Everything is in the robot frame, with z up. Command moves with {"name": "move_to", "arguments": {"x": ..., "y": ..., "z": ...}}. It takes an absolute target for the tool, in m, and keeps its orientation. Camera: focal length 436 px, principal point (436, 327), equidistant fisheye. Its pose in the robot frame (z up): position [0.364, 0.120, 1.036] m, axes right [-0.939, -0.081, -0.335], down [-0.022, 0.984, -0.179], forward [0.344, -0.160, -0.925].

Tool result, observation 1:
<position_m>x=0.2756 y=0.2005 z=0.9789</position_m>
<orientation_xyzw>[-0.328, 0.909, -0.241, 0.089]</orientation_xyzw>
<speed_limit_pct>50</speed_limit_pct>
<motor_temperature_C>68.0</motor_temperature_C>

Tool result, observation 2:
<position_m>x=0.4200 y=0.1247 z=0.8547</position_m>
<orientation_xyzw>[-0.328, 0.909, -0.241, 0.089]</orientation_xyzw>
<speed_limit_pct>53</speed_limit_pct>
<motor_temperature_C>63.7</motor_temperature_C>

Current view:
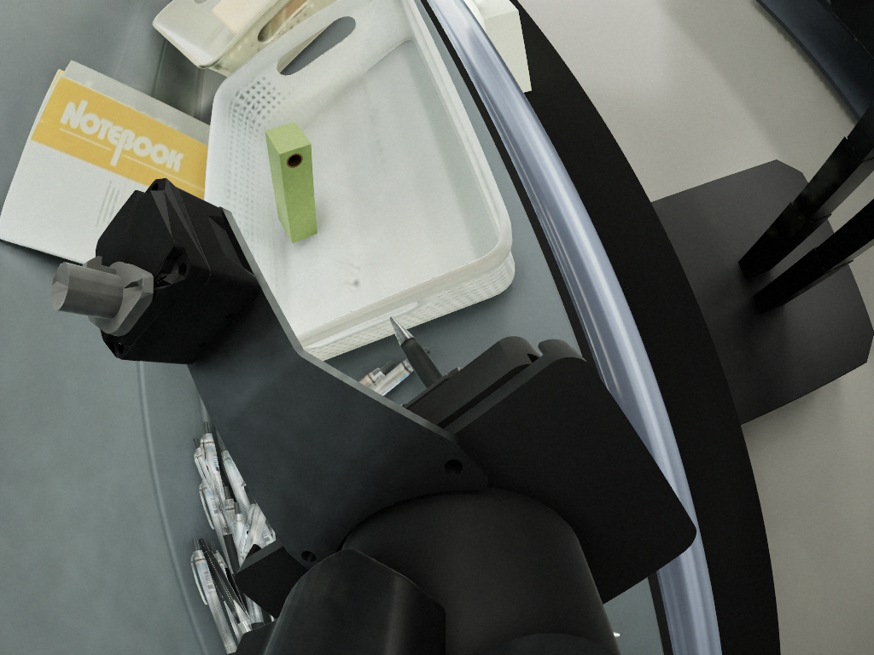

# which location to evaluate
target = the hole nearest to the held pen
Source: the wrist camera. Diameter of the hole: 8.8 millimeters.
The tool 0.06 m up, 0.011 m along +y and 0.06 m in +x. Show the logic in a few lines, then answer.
Now at x=0.4200 y=0.1247 z=0.8547
Move by x=0.0600 y=0.0110 z=0.0600
x: 0.4200 + 0.0600 = 0.4800
y: 0.1247 + 0.0110 = 0.1357
z: 0.8547 + 0.0600 = 0.9147
Answer: {"name": "move_to", "arguments": {"x": 0.4800, "y": 0.1357, "z": 0.9147}}

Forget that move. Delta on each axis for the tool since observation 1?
x=0.1444 y=-0.0758 z=-0.1242

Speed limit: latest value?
53%

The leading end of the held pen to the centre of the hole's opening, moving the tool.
{"name": "move_to", "arguments": {"x": 0.4977, "y": 0.0278, "z": 0.8558}}
